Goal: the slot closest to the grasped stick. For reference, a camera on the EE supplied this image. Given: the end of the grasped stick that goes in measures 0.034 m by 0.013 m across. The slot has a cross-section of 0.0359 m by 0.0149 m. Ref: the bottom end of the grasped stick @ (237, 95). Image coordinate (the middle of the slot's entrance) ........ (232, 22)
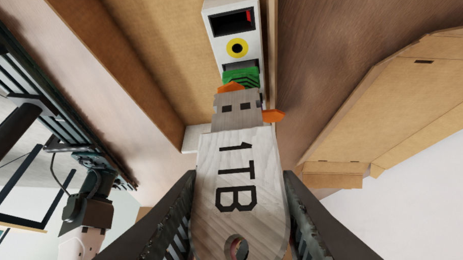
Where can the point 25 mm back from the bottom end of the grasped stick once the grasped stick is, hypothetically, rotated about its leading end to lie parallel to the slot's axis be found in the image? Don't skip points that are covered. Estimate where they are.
(237, 121)
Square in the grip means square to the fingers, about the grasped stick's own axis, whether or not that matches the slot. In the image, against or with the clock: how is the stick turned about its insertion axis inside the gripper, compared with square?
against the clock
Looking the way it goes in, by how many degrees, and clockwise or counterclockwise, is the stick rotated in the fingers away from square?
It's rotated 7° counterclockwise away from square.
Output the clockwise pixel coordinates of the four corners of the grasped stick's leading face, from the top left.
(214, 93), (257, 86), (259, 97), (218, 103)
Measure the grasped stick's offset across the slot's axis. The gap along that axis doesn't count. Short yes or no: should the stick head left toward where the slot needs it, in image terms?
Yes
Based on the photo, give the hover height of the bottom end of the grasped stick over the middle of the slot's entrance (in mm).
77.2 mm
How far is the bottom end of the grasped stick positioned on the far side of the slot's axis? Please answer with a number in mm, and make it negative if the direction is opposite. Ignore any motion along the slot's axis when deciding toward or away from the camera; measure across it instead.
20.5
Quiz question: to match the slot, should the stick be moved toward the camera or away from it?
Toward it
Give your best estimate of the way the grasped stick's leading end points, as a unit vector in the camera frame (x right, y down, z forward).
[0.00, -0.77, 0.63]
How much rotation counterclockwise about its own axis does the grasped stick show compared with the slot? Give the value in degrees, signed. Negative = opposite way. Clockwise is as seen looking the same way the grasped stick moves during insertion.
1
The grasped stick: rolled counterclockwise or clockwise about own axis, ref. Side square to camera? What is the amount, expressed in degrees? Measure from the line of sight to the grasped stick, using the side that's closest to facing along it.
counterclockwise, 10°
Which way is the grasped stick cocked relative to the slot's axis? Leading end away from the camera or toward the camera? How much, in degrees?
away, 1°
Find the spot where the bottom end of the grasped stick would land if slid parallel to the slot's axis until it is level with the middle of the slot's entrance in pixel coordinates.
(236, 42)
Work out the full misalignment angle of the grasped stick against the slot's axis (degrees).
1°
